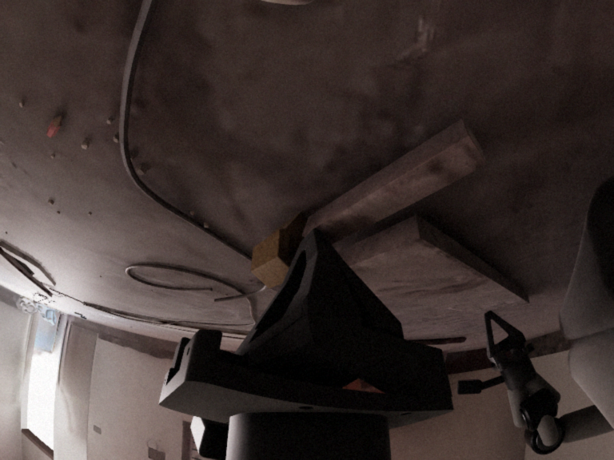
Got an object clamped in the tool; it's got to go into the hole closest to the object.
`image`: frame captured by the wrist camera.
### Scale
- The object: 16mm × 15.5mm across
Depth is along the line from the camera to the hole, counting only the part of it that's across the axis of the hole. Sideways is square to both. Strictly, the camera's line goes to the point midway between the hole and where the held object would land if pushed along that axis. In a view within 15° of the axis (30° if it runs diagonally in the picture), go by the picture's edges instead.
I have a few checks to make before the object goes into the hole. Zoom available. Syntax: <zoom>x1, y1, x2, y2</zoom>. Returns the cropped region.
<zoom>270, 160, 390, 280</zoom>
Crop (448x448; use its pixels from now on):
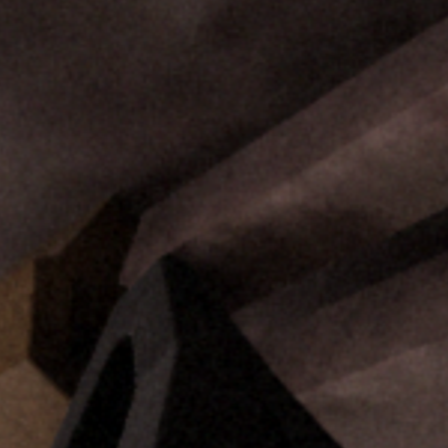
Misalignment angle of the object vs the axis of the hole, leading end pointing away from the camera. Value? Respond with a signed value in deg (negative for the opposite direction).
0
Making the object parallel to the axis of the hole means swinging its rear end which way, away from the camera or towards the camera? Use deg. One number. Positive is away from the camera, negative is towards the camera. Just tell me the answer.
0
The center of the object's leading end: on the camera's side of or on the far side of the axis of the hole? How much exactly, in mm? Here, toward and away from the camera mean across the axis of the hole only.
Far side, 6 mm
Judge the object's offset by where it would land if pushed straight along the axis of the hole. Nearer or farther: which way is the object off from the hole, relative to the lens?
Farther
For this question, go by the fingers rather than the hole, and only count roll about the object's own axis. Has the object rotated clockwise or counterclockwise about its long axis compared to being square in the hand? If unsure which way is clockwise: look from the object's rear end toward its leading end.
Clockwise
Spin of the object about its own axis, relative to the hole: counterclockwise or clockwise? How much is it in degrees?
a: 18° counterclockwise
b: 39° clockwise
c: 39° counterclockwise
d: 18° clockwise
d
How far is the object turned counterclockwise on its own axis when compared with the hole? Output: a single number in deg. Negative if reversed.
-18
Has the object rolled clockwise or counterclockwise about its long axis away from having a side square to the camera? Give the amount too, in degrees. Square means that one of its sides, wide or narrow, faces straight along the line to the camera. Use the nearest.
Counterclockwise, 32°
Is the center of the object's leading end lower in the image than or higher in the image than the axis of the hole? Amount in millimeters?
Higher, 4 mm
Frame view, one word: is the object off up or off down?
up
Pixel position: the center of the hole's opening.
x=111, y=332
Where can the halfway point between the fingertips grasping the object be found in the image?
x=151, y=281
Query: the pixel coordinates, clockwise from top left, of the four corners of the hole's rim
x=72, y=276, x=151, y=303, x=149, y=388, x=67, y=364
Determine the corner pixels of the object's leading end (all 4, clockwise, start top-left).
x=143, y=211, x=212, y=264, x=191, y=335, x=116, y=282
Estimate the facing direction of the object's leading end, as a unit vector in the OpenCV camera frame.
[-0.60, 0.36, 0.71]
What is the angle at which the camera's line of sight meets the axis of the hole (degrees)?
41°
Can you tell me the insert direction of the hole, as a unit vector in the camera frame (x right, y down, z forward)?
[-0.60, 0.36, 0.72]
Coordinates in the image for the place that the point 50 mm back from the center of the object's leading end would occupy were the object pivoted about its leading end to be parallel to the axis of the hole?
x=397, y=142
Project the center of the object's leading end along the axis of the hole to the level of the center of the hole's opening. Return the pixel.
x=120, y=299
